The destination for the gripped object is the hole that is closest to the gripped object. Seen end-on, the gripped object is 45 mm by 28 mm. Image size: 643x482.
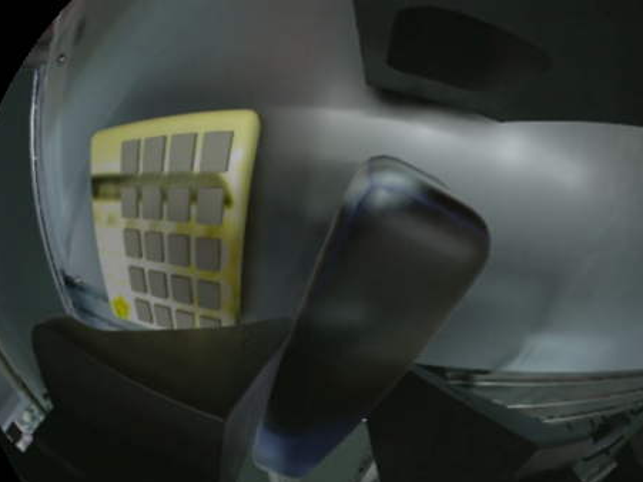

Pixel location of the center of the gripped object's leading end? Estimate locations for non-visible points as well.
[425, 175]

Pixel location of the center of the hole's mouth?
[454, 61]

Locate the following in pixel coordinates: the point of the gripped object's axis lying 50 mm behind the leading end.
[340, 337]

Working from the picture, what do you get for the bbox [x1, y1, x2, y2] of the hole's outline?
[386, 7, 553, 91]

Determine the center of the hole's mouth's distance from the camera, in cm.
6.8 cm

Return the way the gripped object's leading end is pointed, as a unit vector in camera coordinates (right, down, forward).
[0.39, -0.79, -0.47]

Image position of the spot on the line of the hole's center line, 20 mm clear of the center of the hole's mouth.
[436, 141]

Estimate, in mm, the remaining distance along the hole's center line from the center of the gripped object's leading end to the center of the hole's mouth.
28 mm

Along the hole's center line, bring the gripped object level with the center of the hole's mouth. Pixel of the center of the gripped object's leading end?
[453, 55]

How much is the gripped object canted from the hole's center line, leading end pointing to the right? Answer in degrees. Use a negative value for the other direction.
12.5

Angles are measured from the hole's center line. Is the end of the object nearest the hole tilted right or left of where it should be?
right

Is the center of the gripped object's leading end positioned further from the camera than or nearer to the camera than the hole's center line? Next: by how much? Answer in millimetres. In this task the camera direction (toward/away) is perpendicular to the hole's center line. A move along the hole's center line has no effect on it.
Nearer, 3 mm

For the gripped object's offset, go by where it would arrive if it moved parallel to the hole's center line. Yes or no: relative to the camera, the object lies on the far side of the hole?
No

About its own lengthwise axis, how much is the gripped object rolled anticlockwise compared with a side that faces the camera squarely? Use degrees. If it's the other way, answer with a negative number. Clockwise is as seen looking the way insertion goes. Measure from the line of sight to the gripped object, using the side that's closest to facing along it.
-12.7

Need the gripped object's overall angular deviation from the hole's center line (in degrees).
12.6 deg
